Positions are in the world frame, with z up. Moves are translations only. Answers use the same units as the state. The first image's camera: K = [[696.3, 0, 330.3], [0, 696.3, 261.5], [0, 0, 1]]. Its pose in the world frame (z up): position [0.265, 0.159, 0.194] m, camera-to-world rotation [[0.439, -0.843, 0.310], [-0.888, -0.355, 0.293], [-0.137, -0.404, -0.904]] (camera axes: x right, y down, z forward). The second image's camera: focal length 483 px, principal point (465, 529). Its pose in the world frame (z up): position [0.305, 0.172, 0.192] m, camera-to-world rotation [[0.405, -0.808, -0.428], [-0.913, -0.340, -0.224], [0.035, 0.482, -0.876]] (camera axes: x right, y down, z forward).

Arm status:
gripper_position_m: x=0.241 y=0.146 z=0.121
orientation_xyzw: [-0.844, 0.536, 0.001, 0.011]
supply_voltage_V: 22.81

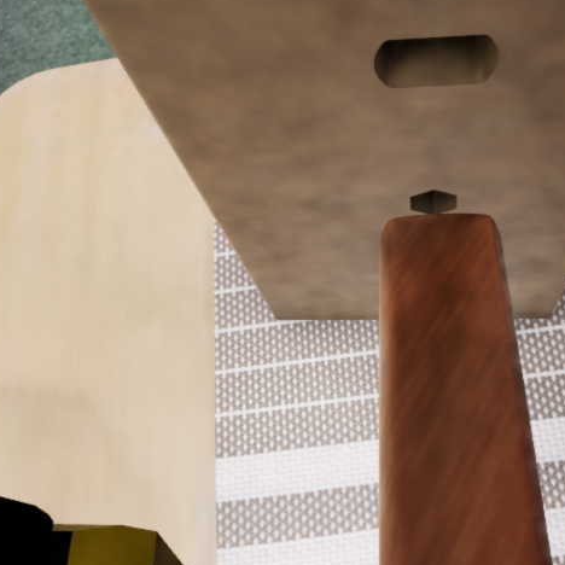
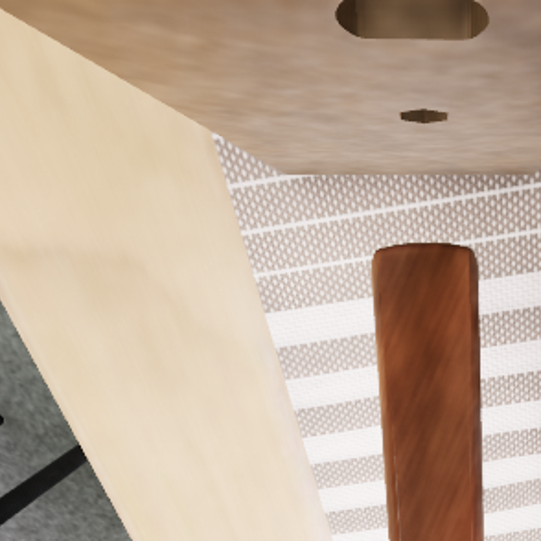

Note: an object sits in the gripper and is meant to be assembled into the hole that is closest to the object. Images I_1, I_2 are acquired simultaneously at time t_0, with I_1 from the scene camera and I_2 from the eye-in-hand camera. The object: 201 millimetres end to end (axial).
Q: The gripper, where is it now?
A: x=0.241 y=0.146 z=0.121
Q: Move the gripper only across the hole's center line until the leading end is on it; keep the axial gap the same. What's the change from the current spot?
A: x=0.000 y=0.000 z=0.009
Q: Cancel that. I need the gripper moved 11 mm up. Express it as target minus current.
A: x=0.000 y=0.000 z=0.011
